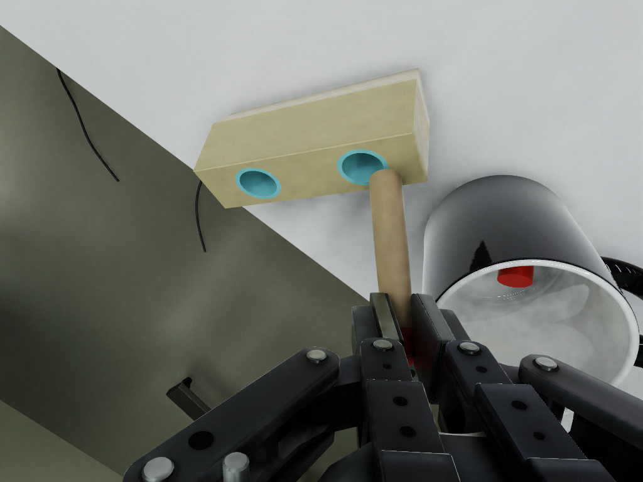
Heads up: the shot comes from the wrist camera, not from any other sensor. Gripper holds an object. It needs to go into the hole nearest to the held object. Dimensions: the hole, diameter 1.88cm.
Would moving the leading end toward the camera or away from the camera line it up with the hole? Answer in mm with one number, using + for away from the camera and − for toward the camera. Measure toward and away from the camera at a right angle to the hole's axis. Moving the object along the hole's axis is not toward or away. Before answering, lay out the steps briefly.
Leading end at (385,180), hole at (362,168)
Gap along the axis ≈ 1.9 mm
Pushed straight in, it lands at (385,177)
Its miss has a component of 6.6 px away from the camera
Scale that way ≈ 1.51 px/mm
Offset = 6.6 / 1.51 = 4.4 mm
Answer: -4.4
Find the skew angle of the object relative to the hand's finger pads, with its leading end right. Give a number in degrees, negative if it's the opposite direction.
-1
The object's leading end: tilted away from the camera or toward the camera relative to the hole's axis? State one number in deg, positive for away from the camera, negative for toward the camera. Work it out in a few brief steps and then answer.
Leading end at (385,180)
50 mm back along its center line: (393,276)
If it were straight, that would be at (374,276)
The difference has a component of 1.1 px toward the camera
At about 1.28 px/mm, that's 1.1 / 1.28 = 0.9 mm
Its tail end leans asin(0.9 / 50) = 1° that way, so its leading end points away from the camera
Answer: 1
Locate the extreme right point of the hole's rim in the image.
(383,170)
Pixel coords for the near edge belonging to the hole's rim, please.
(364,153)
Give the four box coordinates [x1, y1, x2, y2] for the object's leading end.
[368, 169, 401, 191]
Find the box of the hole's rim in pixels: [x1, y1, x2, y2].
[342, 152, 383, 182]
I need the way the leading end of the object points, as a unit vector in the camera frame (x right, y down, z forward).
[0.01, -0.82, 0.57]
